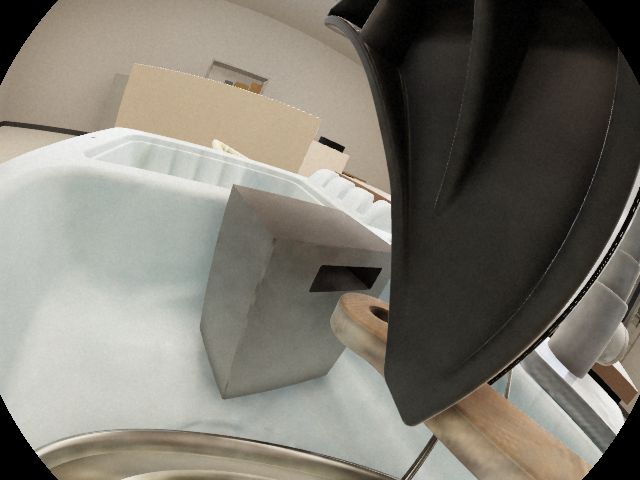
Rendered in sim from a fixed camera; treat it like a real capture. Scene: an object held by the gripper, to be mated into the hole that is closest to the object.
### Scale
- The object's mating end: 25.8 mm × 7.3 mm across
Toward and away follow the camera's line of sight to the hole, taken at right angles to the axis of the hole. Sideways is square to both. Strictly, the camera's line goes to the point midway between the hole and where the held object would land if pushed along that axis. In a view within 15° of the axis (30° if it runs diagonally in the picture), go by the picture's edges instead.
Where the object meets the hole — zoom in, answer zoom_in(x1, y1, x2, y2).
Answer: zoom_in(240, 170, 540, 470)
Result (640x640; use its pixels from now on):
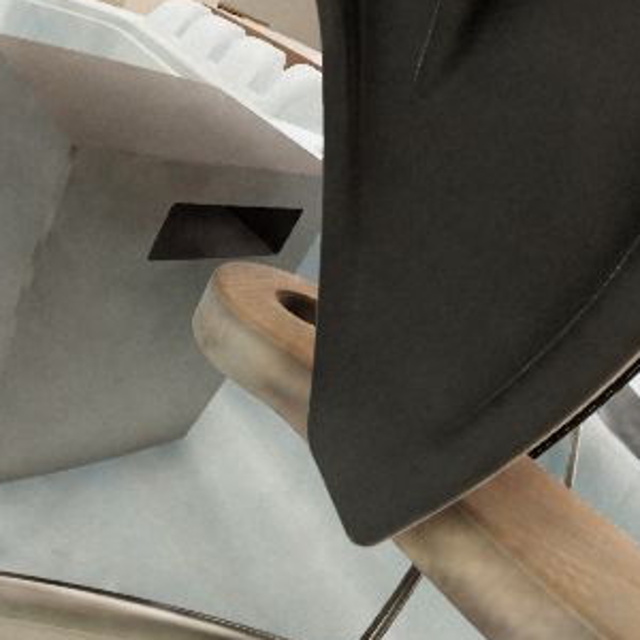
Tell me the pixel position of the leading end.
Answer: (246, 284)
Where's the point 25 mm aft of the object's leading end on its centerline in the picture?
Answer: (356, 391)
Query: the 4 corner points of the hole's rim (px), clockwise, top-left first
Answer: (173, 202), (304, 208), (278, 254), (145, 261)
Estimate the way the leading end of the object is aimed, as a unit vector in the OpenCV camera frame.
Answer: [-0.38, -0.29, 0.88]
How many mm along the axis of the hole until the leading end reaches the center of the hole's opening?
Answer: 6 mm
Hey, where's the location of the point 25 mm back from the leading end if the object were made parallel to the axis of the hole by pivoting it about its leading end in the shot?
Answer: (367, 409)
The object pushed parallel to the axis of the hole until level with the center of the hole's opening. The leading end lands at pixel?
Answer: (222, 259)
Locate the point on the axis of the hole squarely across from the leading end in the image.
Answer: (258, 257)
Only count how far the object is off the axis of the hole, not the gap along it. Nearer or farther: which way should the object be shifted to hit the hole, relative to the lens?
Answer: Nearer
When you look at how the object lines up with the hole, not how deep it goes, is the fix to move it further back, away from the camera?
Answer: No
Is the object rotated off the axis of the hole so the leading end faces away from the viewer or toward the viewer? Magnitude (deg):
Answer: away, 17°
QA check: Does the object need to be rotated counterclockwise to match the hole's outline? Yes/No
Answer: Yes
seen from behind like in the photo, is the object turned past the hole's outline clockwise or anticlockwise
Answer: clockwise
